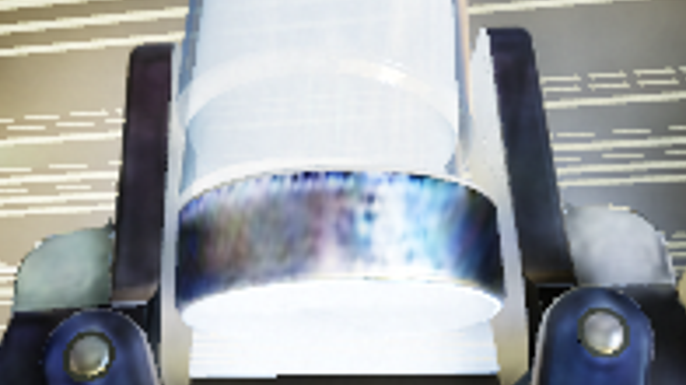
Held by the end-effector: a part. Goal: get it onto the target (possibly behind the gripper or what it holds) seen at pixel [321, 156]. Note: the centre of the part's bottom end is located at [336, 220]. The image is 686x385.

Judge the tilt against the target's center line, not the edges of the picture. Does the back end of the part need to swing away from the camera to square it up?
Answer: No
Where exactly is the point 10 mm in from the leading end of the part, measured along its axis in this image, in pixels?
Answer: [338, 290]
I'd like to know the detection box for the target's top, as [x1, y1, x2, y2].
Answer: [173, 66, 469, 223]
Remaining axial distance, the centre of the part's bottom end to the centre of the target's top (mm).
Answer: 8.7 mm
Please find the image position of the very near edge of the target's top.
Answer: [323, 64]
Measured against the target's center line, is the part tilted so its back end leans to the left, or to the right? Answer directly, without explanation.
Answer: Right
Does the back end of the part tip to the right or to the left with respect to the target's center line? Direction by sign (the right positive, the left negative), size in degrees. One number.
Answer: 4
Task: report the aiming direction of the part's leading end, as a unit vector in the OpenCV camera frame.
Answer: [-0.03, -0.94, 0.33]
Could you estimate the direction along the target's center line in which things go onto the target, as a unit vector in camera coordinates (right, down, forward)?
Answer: [0.04, -0.87, 0.49]
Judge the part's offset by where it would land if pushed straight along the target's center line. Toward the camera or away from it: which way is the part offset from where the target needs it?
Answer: Away
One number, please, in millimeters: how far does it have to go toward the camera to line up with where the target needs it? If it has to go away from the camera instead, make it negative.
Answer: +2.7 mm
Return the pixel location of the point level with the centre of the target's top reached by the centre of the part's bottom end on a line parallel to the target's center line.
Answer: [338, 167]
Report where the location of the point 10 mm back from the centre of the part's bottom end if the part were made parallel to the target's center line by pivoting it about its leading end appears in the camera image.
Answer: [334, 286]
